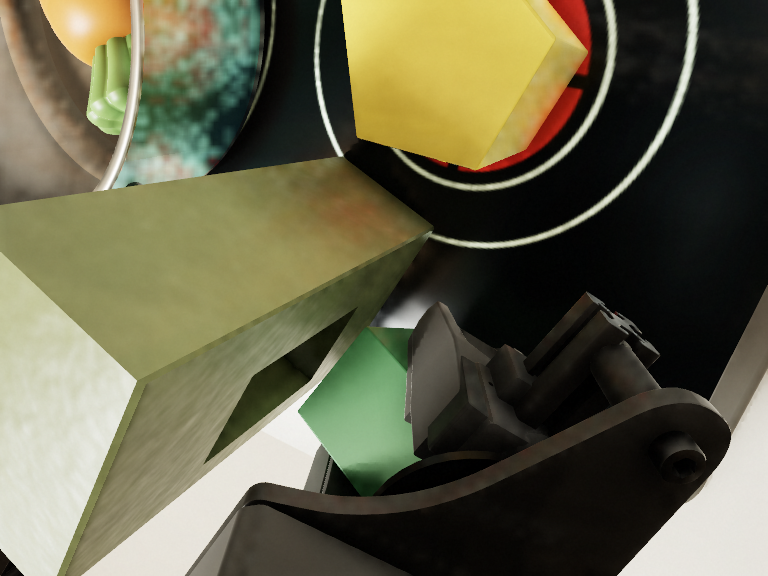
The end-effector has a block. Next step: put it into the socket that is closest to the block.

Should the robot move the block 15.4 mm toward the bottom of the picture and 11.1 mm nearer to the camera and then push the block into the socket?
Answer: No. Tilt the block's back end 9 deg toward the top of the picture and 13 deg further from the camera, pivoting on its leading end. Roll it 14 deg anticlockwise, as seen from its back end. Then make that move, and guide it straight in.

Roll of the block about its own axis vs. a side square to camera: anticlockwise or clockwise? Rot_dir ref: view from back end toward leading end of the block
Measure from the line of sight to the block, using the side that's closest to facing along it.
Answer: anticlockwise
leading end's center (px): x=375, y=365
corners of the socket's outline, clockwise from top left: x=252, y=375, x=358, y=305, x=310, y=380, x=202, y=465
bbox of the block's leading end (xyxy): [295, 324, 440, 411]
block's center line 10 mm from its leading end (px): x=401, y=395
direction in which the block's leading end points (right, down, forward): [-0.63, -0.65, 0.42]
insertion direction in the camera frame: [-0.77, -0.62, 0.18]

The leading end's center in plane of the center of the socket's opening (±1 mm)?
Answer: no
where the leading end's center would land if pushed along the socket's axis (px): x=338, y=334
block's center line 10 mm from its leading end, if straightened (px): x=406, y=392
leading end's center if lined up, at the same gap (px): x=327, y=414
